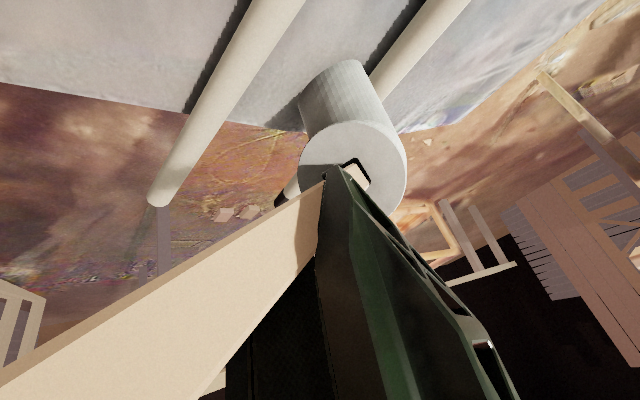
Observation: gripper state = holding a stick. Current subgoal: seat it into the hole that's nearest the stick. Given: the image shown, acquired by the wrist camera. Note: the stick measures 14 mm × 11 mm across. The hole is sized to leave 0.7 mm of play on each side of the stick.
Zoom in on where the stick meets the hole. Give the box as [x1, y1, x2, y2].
[300, 140, 410, 250]
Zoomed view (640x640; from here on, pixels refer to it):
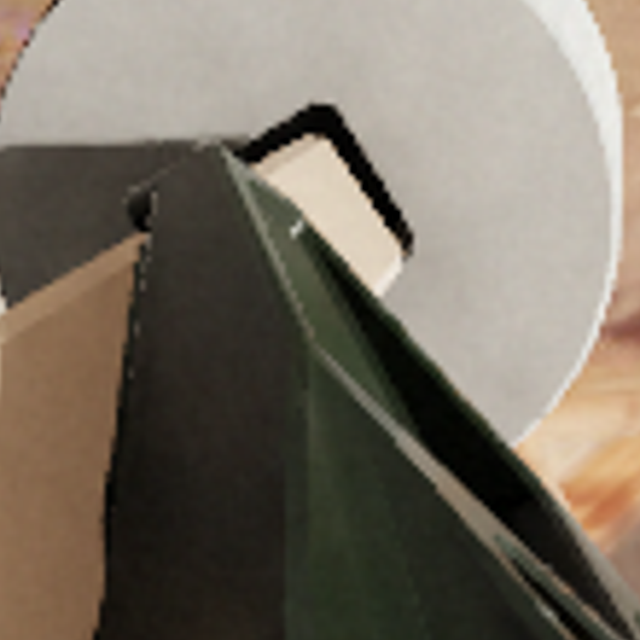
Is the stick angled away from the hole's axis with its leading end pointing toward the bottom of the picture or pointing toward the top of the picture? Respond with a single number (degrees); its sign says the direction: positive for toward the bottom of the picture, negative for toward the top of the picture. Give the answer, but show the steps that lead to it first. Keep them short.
Leading end at (280, 251)
30 mm back along its center line: (135, 372)
If it were straight, that would be at (159, 398)
The difference has a component of 22.8 px toward the top of the picture
At about 18.71 px/mm, that's 22.8 / 18.71 = 1.2 mm
Its tail end leans asin(1.2 / 30) = 2° that way, so its leading end points toward the bottom of the picture
=> 2
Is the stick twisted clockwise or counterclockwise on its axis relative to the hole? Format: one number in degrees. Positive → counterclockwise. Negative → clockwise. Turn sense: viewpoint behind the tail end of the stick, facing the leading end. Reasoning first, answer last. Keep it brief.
Across its leading end, its midline runs from (235, 185) to (326, 318)
Matched to the hole, that would run from (239, 182) to (321, 320)
So it's rolled about 4° counterclockwise
=> 4
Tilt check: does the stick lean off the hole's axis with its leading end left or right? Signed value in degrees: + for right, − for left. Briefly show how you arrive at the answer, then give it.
Leading end at (280, 251)
30 mm back along its center line: (135, 372)
If it were straight, that would be at (159, 398)
The difference has a component of 23.9 px left
At about 19.19 px/mm, that's 23.9 / 19.19 = 1.2 mm
Its tail end leans asin(1.2 / 30) = 2° that way, so its leading end points right
=> 2
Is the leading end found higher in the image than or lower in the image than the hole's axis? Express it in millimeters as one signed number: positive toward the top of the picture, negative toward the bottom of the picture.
-1.1
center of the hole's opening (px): (280, 227)
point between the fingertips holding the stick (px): (8, 293)
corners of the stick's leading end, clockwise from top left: (156, 240), (317, 126), (411, 263), (245, 369)
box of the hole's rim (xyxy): [144, 92, 423, 352]
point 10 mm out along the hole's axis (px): (248, 263)
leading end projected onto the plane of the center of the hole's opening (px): (288, 242)
